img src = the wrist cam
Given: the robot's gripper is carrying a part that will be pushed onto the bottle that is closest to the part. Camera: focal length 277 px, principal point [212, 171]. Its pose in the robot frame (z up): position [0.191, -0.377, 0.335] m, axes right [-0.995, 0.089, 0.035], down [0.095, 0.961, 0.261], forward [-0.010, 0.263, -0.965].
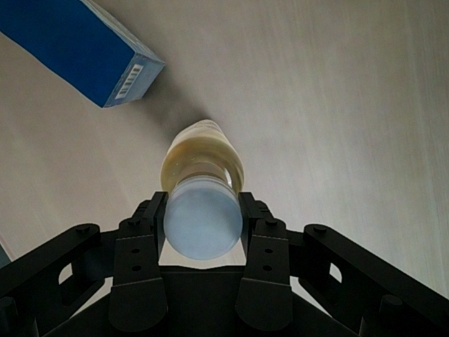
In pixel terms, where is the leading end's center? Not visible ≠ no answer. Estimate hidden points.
[203, 210]
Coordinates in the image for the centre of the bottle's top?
[202, 200]
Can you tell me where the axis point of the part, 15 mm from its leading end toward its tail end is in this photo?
[203, 222]
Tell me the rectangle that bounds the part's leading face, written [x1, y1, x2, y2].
[166, 175, 239, 242]
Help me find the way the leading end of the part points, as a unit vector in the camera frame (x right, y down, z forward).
[-0.04, -0.29, 0.96]
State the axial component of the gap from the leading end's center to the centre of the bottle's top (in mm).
9.2
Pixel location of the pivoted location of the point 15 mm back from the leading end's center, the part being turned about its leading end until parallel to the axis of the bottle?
[203, 221]
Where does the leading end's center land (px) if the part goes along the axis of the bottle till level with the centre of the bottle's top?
[203, 203]
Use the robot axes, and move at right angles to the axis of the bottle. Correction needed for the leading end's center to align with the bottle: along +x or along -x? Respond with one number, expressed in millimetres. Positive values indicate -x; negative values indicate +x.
-0.1
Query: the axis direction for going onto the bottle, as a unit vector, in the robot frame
[0.00, 0.00, -1.00]
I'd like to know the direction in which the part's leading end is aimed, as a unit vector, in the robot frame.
[0.00, -0.03, -1.00]
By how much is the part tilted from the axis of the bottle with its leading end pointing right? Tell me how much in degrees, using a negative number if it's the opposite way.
0
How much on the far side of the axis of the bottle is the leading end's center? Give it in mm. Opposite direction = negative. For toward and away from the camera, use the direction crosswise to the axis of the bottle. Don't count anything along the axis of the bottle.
2.3
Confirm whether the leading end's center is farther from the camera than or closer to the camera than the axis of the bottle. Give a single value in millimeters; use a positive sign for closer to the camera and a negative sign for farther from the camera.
-2.3
